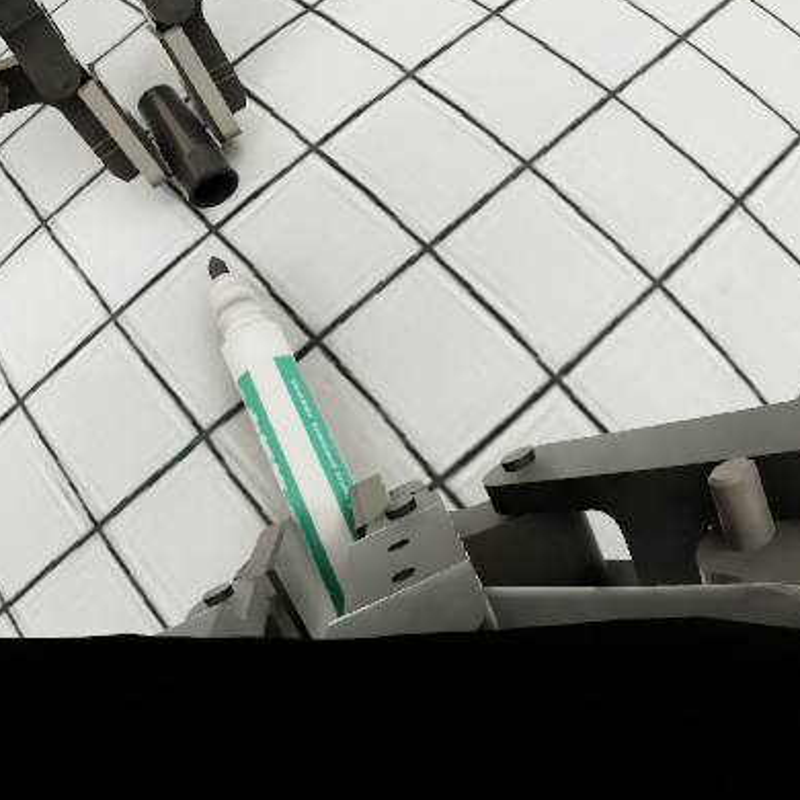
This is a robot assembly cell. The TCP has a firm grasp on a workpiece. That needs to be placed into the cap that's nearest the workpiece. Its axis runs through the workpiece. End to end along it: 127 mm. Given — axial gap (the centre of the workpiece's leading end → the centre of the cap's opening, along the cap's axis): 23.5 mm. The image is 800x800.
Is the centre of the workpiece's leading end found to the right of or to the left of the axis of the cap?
left

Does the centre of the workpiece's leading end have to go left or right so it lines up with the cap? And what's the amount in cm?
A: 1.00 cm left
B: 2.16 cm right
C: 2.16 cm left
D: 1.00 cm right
D

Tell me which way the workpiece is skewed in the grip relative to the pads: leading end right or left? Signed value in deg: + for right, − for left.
0

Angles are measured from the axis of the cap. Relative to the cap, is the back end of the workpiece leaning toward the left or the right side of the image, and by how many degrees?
Toward the left side, 4 degrees

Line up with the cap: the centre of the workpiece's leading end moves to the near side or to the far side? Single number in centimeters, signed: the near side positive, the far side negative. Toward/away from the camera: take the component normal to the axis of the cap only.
-0.60

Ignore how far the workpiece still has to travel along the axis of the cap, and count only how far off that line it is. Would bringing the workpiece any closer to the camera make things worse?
Yes

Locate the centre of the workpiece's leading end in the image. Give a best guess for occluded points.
[212, 257]

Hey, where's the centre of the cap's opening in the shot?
[214, 189]

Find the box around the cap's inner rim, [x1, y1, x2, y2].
[194, 173, 234, 204]

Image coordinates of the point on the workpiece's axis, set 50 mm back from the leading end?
[290, 425]

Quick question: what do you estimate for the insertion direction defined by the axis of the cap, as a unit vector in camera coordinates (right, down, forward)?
[-0.44, -0.83, 0.34]

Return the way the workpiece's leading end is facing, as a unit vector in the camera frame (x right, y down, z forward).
[-0.37, -0.86, 0.35]

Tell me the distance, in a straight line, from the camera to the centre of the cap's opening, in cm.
19.9 cm

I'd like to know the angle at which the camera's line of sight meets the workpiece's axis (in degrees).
56°

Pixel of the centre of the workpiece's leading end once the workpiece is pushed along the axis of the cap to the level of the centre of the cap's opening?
[176, 196]

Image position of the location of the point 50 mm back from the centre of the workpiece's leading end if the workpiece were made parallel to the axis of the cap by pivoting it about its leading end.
[305, 418]
